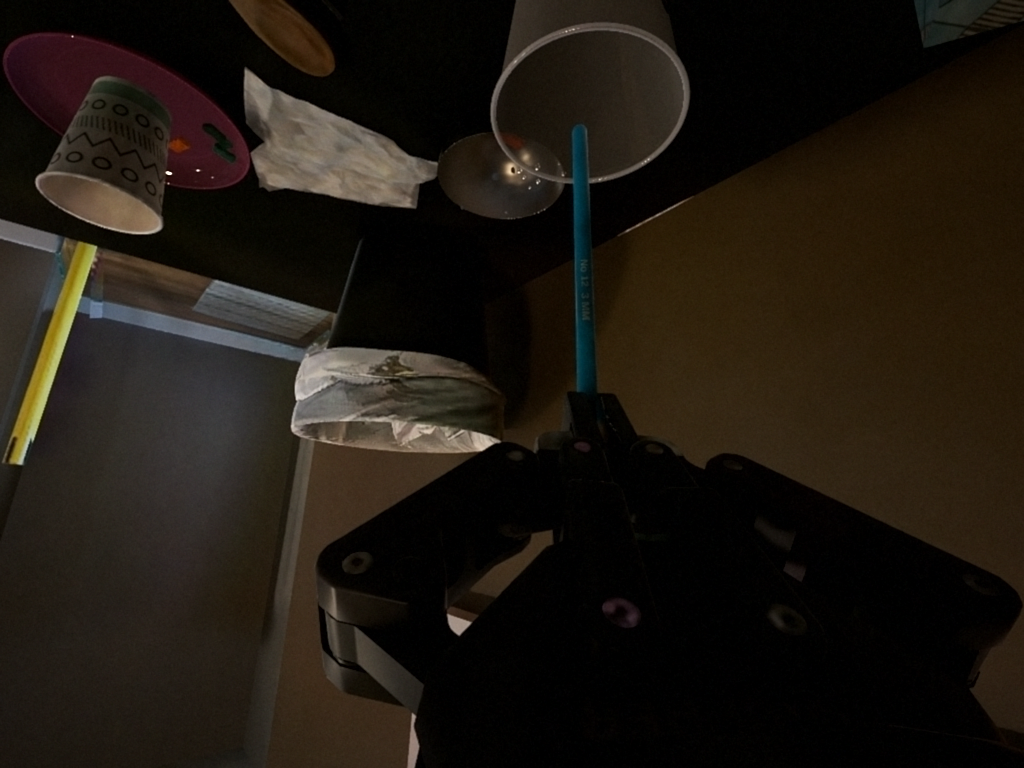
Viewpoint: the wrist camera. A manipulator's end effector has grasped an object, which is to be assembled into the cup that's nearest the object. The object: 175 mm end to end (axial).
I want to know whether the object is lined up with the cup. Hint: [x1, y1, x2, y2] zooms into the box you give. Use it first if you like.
[330, 0, 730, 400]
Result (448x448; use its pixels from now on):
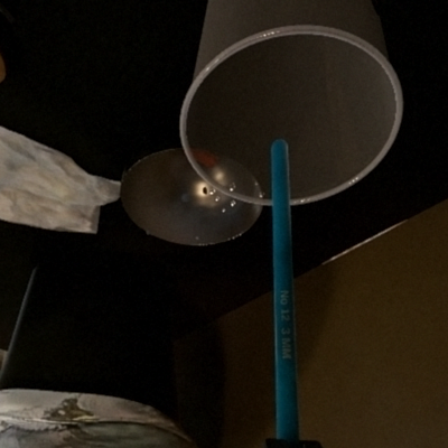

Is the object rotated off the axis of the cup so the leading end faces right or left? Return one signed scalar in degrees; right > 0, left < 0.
-1

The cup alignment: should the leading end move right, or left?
Right

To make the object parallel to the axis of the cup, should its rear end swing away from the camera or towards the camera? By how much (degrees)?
Away, 12°

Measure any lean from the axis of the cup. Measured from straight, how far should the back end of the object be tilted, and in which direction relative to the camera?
12°, away from the camera

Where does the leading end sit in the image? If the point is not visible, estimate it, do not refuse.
(279, 145)

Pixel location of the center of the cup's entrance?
(288, 134)

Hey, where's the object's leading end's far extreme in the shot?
(279, 153)

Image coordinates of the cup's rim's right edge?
(395, 126)

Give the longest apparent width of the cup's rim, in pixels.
214 px

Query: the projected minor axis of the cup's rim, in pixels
165 px

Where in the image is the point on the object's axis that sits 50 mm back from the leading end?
(281, 225)

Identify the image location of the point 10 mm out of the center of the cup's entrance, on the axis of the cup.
(288, 152)

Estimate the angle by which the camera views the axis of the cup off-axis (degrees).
46°

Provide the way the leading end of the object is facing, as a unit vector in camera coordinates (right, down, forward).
[0.05, -0.89, 0.46]

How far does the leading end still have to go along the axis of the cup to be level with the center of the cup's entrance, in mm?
6 mm

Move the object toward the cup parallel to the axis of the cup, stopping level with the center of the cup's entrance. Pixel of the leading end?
(279, 135)

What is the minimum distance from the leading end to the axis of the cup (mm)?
4 mm
